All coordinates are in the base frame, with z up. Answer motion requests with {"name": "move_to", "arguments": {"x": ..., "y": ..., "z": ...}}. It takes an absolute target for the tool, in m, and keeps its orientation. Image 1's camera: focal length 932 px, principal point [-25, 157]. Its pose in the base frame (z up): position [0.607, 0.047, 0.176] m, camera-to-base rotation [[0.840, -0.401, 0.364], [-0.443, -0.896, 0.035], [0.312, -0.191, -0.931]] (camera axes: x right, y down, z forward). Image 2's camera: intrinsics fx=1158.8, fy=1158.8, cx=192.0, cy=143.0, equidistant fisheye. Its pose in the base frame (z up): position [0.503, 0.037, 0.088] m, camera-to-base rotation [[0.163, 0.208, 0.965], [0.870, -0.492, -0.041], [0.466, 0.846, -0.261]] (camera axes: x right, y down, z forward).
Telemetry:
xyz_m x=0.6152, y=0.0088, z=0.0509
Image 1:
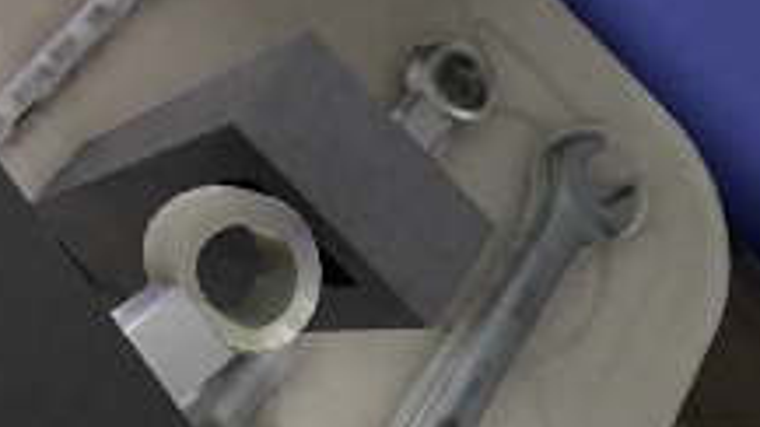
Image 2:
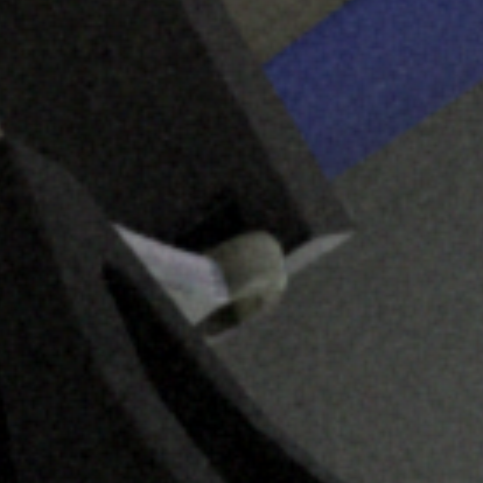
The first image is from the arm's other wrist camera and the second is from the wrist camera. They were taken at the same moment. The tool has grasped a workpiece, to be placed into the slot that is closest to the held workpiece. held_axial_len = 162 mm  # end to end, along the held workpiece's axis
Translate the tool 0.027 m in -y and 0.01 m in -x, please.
{"name": "move_to", "arguments": {"x": 0.6052, "y": -0.0182, "z": 0.0509}}
